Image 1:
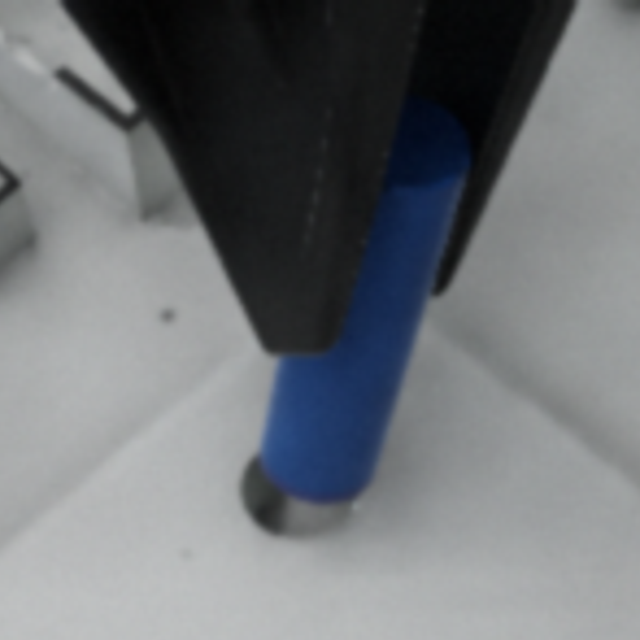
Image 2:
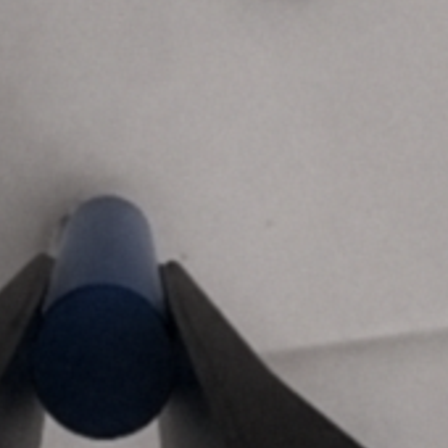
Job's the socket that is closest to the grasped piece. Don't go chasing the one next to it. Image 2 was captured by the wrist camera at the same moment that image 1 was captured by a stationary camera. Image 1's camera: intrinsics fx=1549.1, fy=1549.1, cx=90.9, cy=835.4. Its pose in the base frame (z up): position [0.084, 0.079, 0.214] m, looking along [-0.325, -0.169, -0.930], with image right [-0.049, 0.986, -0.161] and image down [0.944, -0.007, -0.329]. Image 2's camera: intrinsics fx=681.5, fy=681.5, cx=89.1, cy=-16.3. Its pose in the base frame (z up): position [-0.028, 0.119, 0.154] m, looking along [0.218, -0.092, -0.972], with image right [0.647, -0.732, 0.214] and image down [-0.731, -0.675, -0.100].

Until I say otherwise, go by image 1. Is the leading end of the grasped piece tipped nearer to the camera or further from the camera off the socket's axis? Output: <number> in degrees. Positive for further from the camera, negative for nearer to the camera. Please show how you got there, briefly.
Leading end at [317, 460]
30 mm back along its center line: [361, 284]
If it were straight, that would be at [311, 316]
The difference has a component of 31.7 px further from the camera
At about 7.12 px/mm, that's 31.7 / 7.12 = 4.5 mm
Its tail end leans asin(4.5 / 30) = 9° that way, so its leading end points nearer to the camera
Final answer: -9
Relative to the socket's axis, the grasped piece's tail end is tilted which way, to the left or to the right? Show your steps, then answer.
Leading end at [317, 460]
30 mm back along its center line: [361, 284]
If it were straight, that would be at [311, 316]
The difference has a component of 53.0 px to the right
At about 8.73 px/mm, that's 53.0 / 8.73 = 6.1 mm
Its tail end leans asin(6.1 / 30) = 12° that way, so its leading end points to the left
Final answer: Right
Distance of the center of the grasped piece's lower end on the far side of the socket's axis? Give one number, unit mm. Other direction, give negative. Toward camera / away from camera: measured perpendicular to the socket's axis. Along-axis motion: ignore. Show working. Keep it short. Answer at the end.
Image 1: leading end at [317, 460], socket at [300, 485]
Image 2: leading end at [108, 240], socket at [92, 248]
Let g be the gap along the axis, d the offset away from image 1's camera, and s the offset to the right in image 1
s ≈ 2.6 mm
In image 1 it looks 3.1 mm out along the axis: 0.53 g + 0.85 d - 0.01 s = 3.1
In image 2 it looks 3.0 mm across the axis (right is positive): -0.97 d - 0.23 s = 3.0
Solving: g = 11.8 mm, d = -3.7 mm
Final answer: -3.7
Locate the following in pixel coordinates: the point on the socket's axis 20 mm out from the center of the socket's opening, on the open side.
[294, 402]
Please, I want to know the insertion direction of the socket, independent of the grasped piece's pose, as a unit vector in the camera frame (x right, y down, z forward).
[0.16, 0.33, 0.93]
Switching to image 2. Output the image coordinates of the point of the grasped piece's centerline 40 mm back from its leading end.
[104, 327]
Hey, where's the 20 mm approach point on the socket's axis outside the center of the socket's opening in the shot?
[118, 281]
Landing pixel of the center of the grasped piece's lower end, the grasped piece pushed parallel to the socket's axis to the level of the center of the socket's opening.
[93, 224]
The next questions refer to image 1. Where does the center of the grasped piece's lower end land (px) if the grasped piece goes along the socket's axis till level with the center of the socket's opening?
[319, 506]
